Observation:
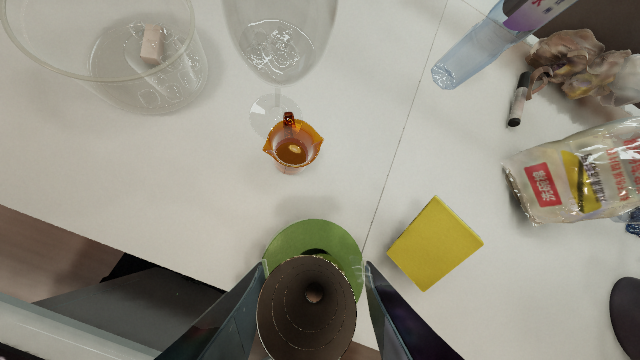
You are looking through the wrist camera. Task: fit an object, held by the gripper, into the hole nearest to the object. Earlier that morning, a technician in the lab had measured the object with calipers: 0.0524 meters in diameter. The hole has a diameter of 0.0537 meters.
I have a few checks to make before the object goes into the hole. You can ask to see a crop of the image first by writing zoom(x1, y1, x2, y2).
zoom(220, 110, 470, 360)
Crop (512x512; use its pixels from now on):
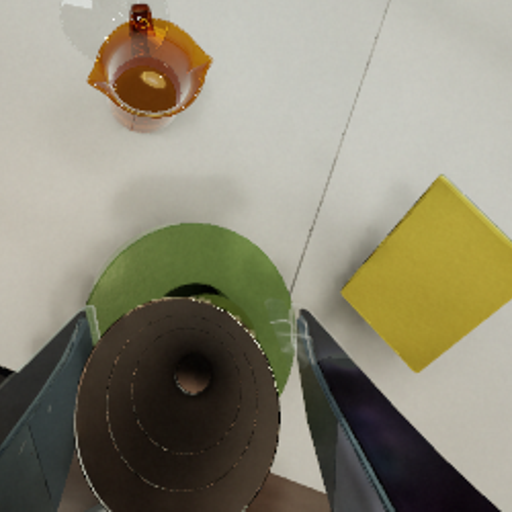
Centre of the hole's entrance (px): [193, 335]
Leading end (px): [206, 350]
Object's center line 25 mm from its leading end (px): [203, 356]
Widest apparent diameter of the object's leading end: 119 px
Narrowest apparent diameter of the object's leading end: 106 px
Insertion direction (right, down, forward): [-0.23, 0.19, 0.96]
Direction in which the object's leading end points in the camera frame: [0.06, 0.37, 0.93]

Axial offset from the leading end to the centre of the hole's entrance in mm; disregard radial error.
Hard to tell from this far: roughly 4 to 29 mm. A closer look would help.
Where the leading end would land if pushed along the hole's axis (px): [198, 340]

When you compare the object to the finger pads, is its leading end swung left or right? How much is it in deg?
0°

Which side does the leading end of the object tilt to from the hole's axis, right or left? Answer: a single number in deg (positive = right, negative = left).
16

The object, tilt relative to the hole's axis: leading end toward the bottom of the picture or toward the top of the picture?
Down

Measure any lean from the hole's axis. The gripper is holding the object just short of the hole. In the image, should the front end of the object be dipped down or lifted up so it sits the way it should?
up

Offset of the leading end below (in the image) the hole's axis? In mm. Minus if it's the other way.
2.4

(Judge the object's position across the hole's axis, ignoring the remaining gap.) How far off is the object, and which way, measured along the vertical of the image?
2.4 mm toward the bottom
